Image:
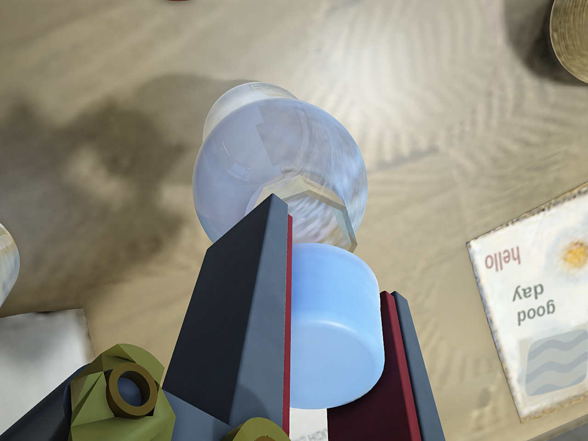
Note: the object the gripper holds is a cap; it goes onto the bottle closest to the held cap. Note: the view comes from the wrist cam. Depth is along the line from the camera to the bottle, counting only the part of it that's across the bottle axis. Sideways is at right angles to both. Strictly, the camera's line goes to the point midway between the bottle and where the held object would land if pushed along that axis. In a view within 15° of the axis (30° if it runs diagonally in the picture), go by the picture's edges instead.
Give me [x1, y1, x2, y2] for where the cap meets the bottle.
[180, 80, 460, 360]
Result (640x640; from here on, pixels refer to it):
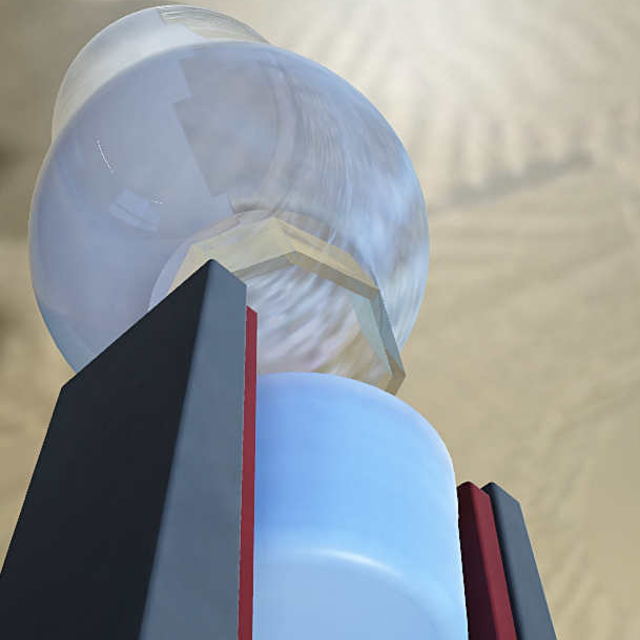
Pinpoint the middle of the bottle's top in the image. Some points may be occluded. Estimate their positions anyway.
(285, 371)
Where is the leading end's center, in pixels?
(298, 482)
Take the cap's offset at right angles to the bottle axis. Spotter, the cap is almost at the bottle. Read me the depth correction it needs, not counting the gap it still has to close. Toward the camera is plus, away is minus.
+8.5 mm
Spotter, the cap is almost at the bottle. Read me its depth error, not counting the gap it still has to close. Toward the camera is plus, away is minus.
-8.5 mm
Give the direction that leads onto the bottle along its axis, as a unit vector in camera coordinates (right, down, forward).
[-0.12, -0.27, 0.95]
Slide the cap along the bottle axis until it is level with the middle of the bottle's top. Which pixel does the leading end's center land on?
(285, 449)
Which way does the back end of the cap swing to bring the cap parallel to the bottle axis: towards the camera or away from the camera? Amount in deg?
18° towards
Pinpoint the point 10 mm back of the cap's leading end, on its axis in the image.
(297, 556)
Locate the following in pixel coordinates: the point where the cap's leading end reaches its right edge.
(450, 452)
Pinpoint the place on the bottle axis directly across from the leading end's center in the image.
(298, 399)
